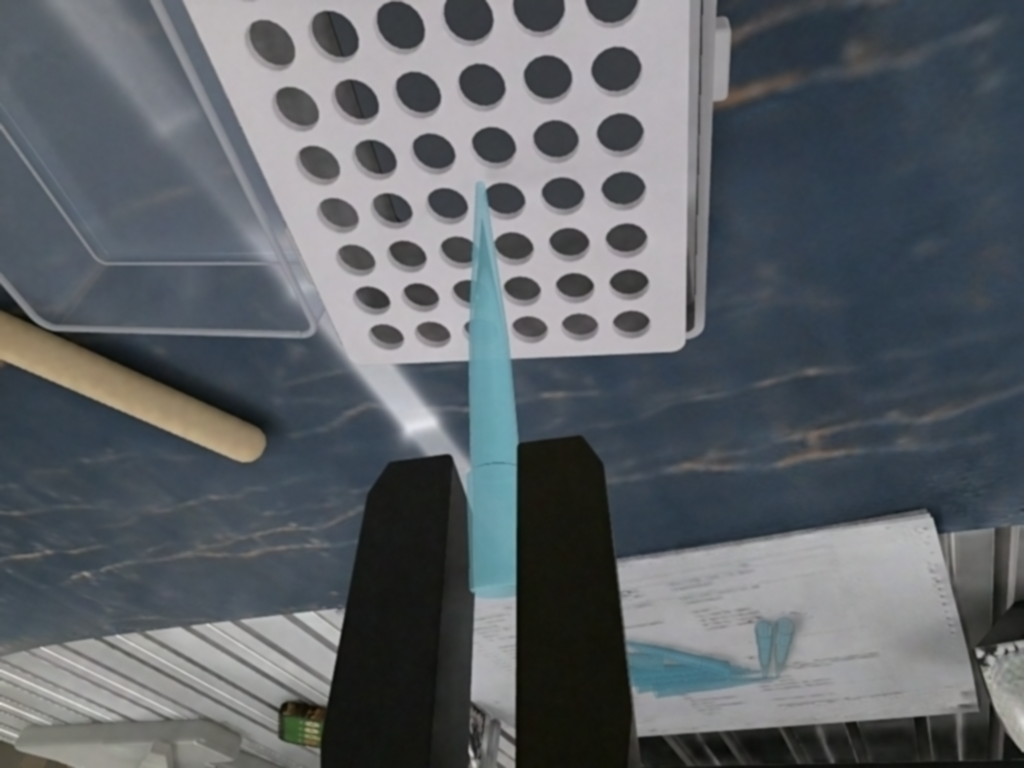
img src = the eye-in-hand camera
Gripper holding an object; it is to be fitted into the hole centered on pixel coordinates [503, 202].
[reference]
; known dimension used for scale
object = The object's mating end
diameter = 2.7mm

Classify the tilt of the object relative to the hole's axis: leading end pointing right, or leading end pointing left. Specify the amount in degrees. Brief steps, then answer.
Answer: Leading end at [480, 184]
50 mm back along its center line: [494, 453]
If it were straight, that would be at [428, 402]
The difference has a component of 77.4 px right
At about 7.45 px/mm, that's 77.4 / 7.45 = 10.4 mm
Its back end leans asin(10.4 / 50) = 12° that way, so its leading end points left
Final answer: 12° left

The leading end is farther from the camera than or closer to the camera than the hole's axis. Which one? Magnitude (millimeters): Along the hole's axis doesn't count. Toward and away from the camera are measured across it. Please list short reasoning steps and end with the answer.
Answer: Leading end at [480, 184], hole at [503, 202]
Gap along the axis ≈ 1.9 mm
Pushed straight in, it lands at [481, 178]
Its miss has a component of 18.3 px closer to the camera
Scale that way ≈ 4.86 px/mm
Offset = 18.3 / 4.86 = 3.8 mm
Final answer: 3.8 mm closer

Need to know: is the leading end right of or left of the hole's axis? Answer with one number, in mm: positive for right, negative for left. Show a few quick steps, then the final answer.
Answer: Leading end at [480, 184], hole at [503, 202]
Gap along the axis ≈ 1.9 mm
Pushed straight in, it lands at [481, 178]
Its miss has a component of 26.8 px left
Scale that way ≈ 5.67 px/mm
Offset = 26.8 / 5.67 = 4.7 mm
Final answer: -4.7

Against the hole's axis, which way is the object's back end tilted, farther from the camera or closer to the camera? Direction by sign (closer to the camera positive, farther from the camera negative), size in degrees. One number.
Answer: -13
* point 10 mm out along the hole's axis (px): [497, 235]
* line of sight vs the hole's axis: 34°
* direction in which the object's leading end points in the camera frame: [-0.06, -0.89, 0.45]
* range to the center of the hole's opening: 13.4 cm
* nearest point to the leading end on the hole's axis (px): [502, 208]
